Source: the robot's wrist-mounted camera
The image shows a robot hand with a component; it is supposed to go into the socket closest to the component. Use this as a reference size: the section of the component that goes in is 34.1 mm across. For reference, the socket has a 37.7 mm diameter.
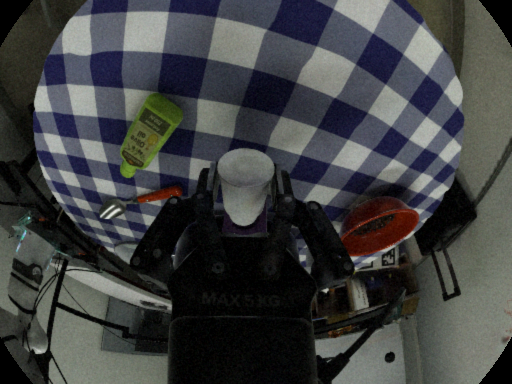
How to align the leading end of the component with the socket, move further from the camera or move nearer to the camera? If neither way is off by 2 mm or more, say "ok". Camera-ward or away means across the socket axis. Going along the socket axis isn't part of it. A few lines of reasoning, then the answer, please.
Leading end at (243, 215), socket at (245, 217)
Gap along the axis ≈ 36.5 mm
Pushed straight in, it lands at (247, 231)
Its miss has a component of 14.8 px nearer to the camera
Scale that way ≈ 0.68 px/mm
Offset = 14.8 / 0.68 = 21.8 mm
=> further
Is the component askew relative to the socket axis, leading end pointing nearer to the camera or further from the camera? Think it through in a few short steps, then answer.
Leading end at (243, 215)
50 mm back along its center line: (245, 182)
If it were straight, that would be at (235, 182)
The difference has a component of 1.5 px nearer to the camera
At about 0.83 px/mm, that's 1.5 / 0.83 = 1.8 mm
Its tail end leans asin(1.8 / 50) = 2° that way, so its leading end points further from the camera
=> further
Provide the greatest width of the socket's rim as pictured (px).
30
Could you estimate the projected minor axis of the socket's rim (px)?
24
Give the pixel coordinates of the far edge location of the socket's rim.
(242, 205)
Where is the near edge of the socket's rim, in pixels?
(248, 229)
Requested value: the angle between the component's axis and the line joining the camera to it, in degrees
34
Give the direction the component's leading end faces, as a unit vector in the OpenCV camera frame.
[-0.08, 0.65, 0.76]
